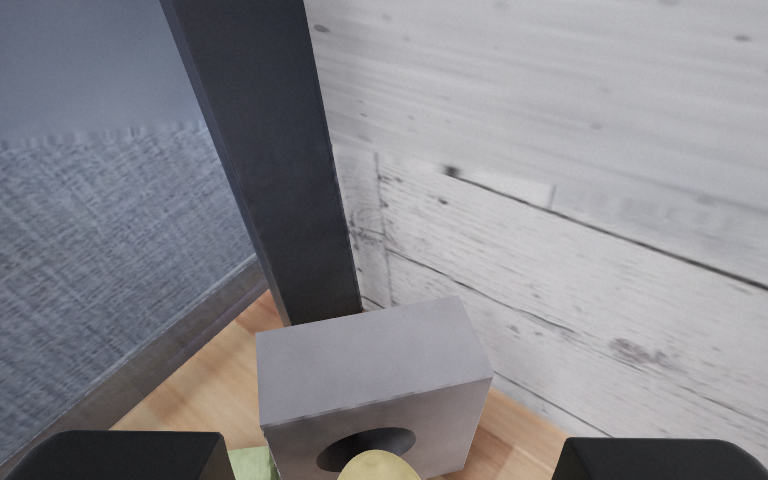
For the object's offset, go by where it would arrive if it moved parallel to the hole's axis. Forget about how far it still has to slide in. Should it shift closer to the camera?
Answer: No
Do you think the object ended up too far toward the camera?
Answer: Yes
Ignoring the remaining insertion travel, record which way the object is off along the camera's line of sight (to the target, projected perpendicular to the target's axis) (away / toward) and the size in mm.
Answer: Toward, 4.0 mm
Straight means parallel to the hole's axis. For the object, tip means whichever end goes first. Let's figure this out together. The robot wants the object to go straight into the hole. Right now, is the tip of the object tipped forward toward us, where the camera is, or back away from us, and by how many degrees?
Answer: Back away from us, 2.9 degrees.
